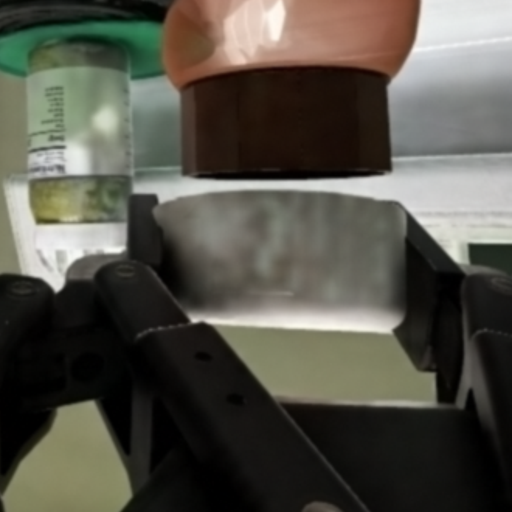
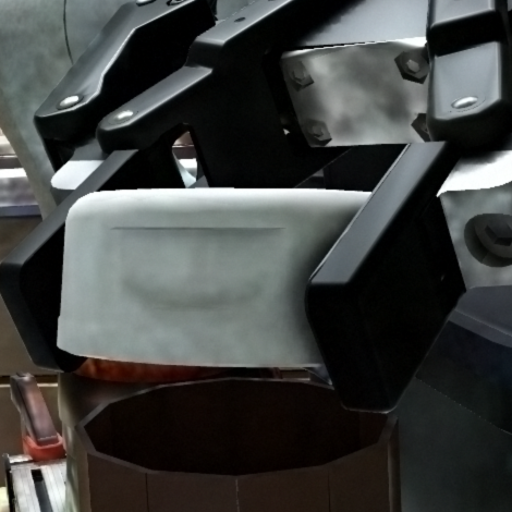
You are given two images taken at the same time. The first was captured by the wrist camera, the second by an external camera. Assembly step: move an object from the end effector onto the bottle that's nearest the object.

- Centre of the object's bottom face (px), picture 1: (272, 213)
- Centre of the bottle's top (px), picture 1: (284, 176)
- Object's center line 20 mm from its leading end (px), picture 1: (275, 305)
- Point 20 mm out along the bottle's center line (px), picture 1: (287, 262)
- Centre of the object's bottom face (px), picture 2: (231, 348)
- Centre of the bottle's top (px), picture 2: (233, 421)
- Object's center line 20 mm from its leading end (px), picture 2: (231, 219)
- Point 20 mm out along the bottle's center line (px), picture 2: (225, 290)
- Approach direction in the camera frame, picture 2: [0.07, 0.99, 0.13]
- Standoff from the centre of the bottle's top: 8.9 mm
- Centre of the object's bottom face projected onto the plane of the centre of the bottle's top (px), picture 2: (234, 404)
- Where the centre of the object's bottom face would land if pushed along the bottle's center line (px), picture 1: (271, 174)
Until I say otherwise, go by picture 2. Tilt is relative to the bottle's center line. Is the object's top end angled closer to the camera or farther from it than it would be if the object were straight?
It's angled farther from the camera.
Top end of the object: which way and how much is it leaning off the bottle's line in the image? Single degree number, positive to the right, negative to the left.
3°
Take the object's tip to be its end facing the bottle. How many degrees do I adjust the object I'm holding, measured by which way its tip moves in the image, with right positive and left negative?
3°
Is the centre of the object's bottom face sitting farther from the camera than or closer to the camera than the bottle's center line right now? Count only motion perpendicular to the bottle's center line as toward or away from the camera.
Farther
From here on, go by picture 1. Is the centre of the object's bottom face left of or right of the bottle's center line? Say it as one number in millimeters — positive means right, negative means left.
-2.8
